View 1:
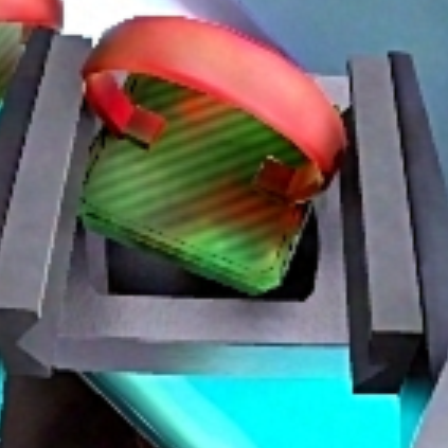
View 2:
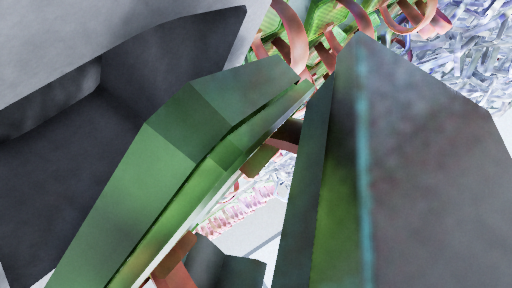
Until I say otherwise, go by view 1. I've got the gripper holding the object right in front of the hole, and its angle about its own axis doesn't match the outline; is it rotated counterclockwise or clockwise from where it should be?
It's rotated 20° clockwise from where it should be.
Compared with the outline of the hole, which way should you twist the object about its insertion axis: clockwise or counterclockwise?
Twist it counterclockwise.
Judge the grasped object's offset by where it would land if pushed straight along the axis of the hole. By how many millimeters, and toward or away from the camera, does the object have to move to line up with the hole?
3.1 mm toward the camera.
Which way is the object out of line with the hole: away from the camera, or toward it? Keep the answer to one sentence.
It is out of line away from the camera.
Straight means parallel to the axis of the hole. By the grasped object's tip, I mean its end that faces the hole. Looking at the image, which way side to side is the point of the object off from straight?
Left
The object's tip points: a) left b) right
a
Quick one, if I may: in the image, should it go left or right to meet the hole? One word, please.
left
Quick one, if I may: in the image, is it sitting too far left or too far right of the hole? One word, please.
right
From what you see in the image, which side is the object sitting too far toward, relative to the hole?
The right
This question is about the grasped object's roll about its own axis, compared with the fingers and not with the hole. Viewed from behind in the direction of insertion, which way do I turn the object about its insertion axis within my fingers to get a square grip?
Anticlockwise
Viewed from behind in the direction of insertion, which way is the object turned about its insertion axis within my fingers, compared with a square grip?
Clockwise
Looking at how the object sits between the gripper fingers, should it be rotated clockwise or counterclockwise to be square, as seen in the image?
Counterclockwise
